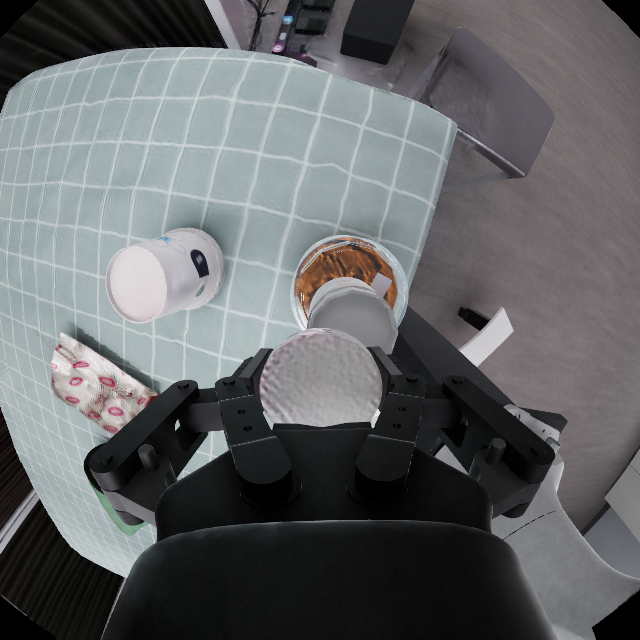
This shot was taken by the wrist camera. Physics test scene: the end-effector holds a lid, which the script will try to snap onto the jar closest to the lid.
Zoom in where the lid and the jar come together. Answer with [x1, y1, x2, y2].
[180, 220, 410, 450]
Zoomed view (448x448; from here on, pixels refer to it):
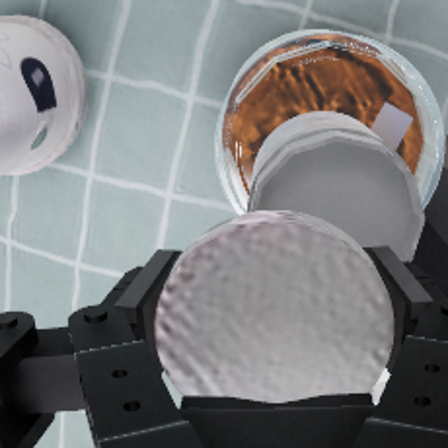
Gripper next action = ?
Swing the lid's back end 5 degrees away from the camera, pivoting on its leading end. Move the lid 0.020 m right and 0.011 m towards the camera. Then guide it straight on.
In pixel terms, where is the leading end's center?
(274, 319)
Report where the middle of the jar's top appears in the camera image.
(338, 224)
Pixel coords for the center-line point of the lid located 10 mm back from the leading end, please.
(274, 338)
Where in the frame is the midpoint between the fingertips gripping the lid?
(273, 284)
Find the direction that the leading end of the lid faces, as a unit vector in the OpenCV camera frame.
[-0.01, -0.22, 0.97]
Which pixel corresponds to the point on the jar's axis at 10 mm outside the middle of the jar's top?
(343, 238)
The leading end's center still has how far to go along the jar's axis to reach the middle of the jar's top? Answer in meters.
0.024 m
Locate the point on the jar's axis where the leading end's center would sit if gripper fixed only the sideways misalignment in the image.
(351, 261)
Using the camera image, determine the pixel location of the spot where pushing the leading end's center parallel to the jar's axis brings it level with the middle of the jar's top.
(272, 275)
